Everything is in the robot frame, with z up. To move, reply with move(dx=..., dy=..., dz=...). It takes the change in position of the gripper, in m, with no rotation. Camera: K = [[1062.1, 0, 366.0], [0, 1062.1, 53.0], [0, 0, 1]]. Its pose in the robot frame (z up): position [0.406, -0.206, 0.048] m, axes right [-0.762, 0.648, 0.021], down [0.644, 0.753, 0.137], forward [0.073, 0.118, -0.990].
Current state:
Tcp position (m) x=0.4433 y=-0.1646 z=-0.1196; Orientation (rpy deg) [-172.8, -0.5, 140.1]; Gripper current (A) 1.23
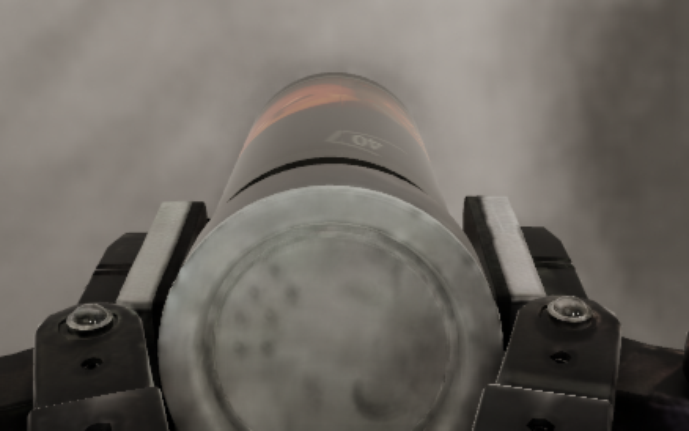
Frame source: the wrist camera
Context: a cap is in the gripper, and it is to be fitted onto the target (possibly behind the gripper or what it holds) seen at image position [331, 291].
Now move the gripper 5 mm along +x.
move(dx=0.0050, dy=0.0000, dz=0.0000)
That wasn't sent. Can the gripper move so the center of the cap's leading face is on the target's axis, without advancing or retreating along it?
move(dx=0.0026, dy=0.0023, dz=0.0000)
